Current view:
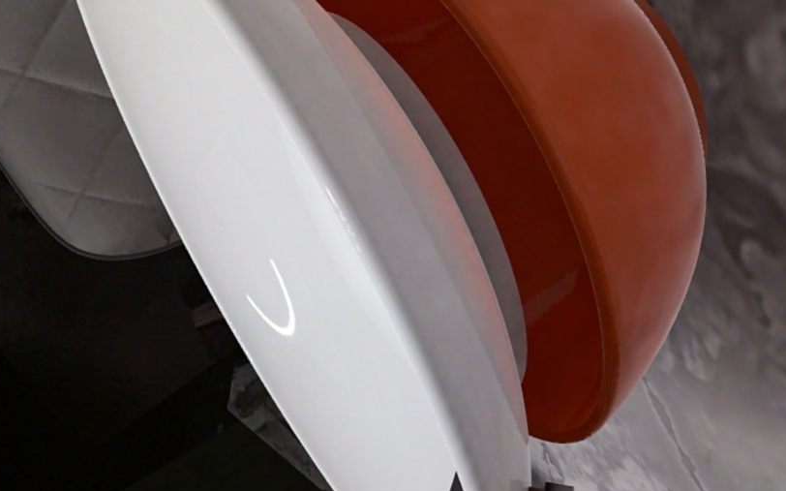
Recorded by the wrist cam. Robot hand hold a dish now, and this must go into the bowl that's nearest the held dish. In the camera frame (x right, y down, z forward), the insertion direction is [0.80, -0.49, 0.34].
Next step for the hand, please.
Shift the dish 4.9 mm nearer to the camera. Then slide it straight in.
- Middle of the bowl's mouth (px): x=419, y=205
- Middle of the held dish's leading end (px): x=396, y=219
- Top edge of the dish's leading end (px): x=294, y=25
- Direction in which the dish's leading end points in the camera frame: [0.81, -0.48, 0.34]
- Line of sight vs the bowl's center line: 70°
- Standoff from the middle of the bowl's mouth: 4.0 mm
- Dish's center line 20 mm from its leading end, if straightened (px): x=313, y=264
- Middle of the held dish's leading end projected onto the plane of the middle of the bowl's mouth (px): x=412, y=210
